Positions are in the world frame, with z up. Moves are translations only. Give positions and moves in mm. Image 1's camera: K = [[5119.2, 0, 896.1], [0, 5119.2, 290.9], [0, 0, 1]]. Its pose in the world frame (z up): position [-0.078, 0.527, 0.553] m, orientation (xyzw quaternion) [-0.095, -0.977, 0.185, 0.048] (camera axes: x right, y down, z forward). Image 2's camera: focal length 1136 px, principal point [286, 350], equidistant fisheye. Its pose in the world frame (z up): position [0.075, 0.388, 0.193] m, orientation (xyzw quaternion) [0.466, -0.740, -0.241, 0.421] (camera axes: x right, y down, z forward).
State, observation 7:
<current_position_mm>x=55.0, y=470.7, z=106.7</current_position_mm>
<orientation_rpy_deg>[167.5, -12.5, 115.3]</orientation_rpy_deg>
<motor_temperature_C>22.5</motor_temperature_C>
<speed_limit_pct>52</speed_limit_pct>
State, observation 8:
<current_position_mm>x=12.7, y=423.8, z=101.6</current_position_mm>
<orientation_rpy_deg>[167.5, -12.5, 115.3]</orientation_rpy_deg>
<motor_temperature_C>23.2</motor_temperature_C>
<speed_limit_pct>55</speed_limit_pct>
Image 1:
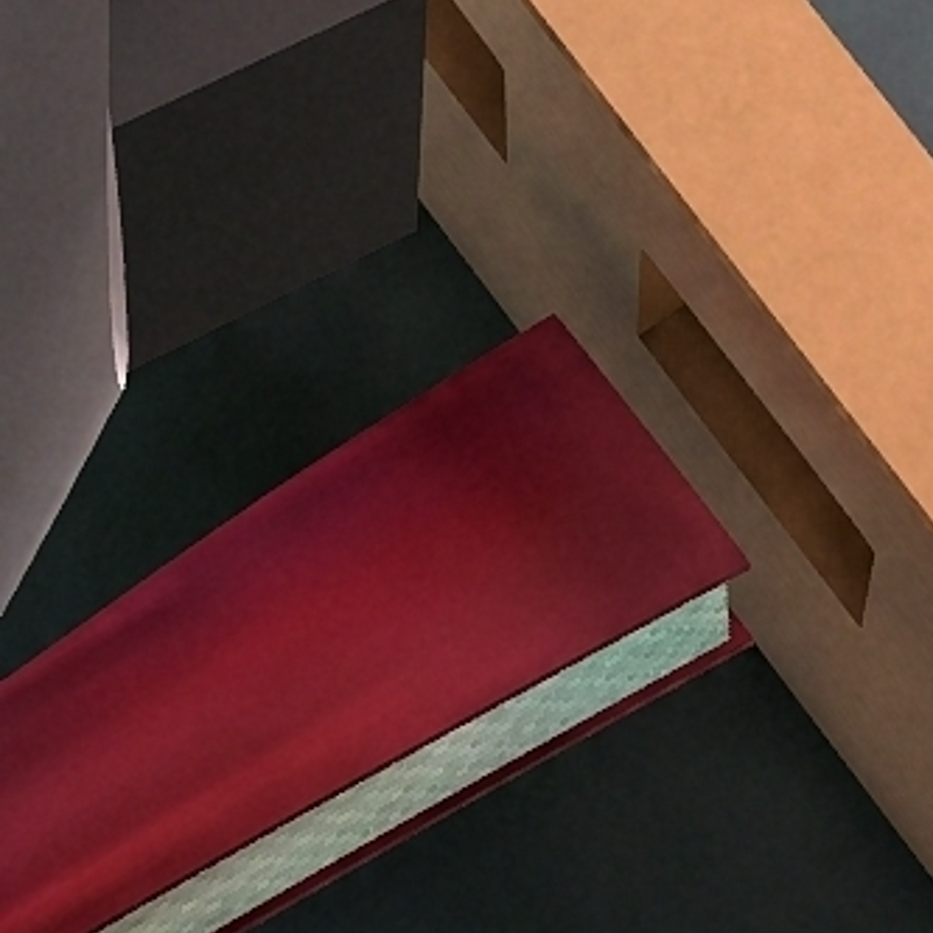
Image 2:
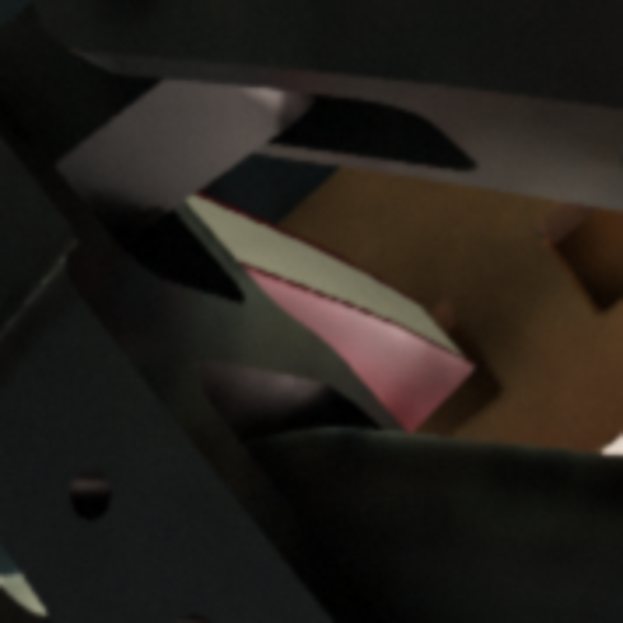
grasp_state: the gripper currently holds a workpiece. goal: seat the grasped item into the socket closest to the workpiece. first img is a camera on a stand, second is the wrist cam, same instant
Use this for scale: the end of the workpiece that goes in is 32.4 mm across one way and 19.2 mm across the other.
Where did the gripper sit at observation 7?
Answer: x=55.0, y=470.7, z=106.7
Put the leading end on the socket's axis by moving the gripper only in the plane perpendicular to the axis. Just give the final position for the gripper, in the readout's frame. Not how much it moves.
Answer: x=12.0, y=425.2, z=99.4
